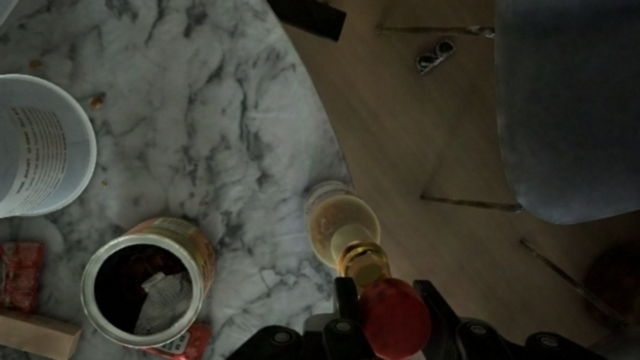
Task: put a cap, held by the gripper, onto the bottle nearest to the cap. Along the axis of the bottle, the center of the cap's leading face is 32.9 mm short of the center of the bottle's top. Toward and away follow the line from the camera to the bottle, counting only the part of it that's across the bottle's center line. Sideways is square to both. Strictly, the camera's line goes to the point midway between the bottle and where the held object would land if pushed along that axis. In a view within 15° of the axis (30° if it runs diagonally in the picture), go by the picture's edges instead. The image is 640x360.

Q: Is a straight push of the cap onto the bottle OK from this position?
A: No. Move the cap 1.8 mm to the far side. Then guide it straight on.
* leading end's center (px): [388, 309]
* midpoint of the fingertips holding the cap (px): [380, 300]
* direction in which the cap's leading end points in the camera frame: [-0.07, -0.14, 0.99]
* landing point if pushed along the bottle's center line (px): [370, 277]
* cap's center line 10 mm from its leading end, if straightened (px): [395, 321]
